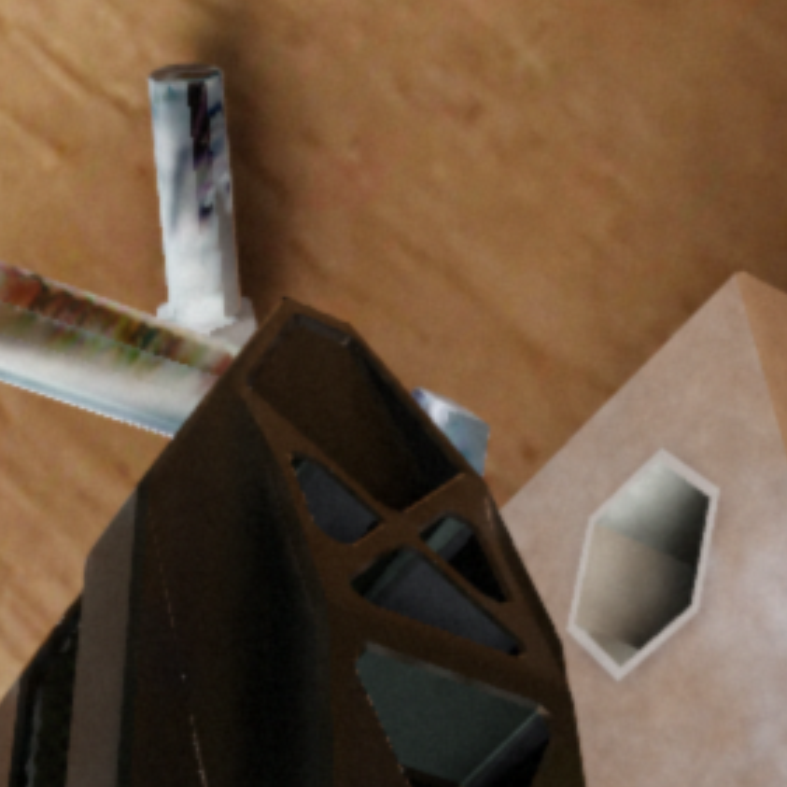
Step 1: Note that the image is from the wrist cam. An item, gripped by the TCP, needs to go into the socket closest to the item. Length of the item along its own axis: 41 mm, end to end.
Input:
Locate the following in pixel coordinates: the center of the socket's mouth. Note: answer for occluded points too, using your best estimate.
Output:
(640, 561)
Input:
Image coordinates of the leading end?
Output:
(447, 475)
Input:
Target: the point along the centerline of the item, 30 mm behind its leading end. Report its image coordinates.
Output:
(88, 350)
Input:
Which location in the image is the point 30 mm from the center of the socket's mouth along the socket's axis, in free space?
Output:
(322, 421)
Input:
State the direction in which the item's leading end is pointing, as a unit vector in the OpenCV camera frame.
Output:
[0.83, 0.29, 0.48]
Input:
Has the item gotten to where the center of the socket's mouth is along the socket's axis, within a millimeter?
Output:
no
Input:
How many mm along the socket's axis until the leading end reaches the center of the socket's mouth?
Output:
19.8 mm
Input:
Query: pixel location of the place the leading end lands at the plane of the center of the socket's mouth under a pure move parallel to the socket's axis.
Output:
(653, 566)
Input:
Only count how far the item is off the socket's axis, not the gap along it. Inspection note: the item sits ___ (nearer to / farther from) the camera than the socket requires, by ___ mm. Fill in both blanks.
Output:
Nearer to, 1.9 mm
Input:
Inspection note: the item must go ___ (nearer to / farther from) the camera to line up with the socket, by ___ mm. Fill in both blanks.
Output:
Farther from, 1.9 mm
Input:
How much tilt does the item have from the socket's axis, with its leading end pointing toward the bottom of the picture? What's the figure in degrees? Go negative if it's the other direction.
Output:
-4
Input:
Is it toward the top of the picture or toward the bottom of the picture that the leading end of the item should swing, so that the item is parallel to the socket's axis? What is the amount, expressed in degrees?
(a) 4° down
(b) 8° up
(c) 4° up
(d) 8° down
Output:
a
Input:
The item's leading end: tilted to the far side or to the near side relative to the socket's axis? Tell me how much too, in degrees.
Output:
far side, 5°
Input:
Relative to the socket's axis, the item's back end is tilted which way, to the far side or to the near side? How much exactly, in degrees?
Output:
near side, 5°
